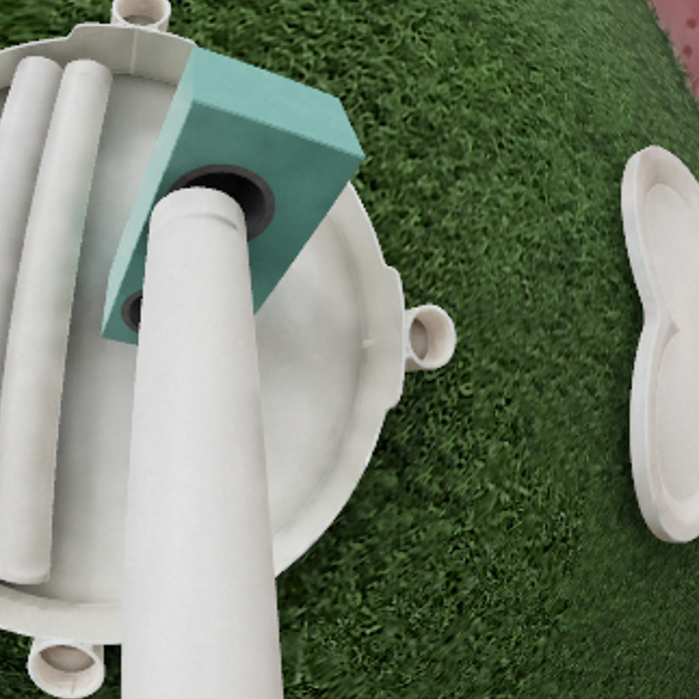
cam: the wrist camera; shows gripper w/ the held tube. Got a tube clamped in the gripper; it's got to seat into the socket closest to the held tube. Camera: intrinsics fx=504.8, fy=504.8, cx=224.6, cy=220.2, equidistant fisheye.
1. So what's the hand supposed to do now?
Move the tube 7.1 mm right and 0.5 mm farther from the camera. Then guide it straight in.
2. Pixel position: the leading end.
x=197, y=223
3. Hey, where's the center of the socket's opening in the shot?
x=219, y=209
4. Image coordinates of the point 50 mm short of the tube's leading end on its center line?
x=197, y=361
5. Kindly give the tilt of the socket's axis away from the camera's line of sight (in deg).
41°
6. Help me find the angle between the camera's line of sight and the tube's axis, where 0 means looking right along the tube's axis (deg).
43°
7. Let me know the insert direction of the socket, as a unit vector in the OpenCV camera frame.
[-0.04, -0.67, 0.74]
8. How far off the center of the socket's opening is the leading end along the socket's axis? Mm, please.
7.0 mm
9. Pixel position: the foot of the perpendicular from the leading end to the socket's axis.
x=220, y=223
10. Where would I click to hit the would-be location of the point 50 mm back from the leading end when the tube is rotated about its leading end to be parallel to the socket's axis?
x=199, y=361
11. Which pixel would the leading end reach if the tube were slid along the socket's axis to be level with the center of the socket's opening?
x=197, y=208
